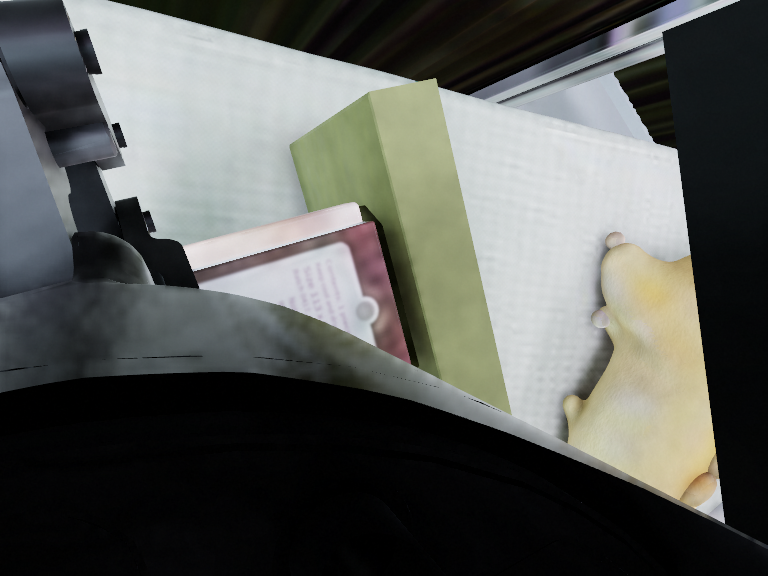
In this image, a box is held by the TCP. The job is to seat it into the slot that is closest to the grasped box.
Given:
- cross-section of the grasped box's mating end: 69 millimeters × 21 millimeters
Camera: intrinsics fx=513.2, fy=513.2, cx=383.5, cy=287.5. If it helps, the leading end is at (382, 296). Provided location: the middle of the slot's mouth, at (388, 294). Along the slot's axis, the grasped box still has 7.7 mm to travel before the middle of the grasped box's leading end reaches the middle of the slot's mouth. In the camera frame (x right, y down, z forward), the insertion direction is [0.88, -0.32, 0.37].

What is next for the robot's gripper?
Move the box 13.2 mm to the far side. Then guide it straight in.
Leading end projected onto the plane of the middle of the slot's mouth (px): (401, 289)
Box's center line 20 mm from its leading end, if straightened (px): (331, 314)
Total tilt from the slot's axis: 1°
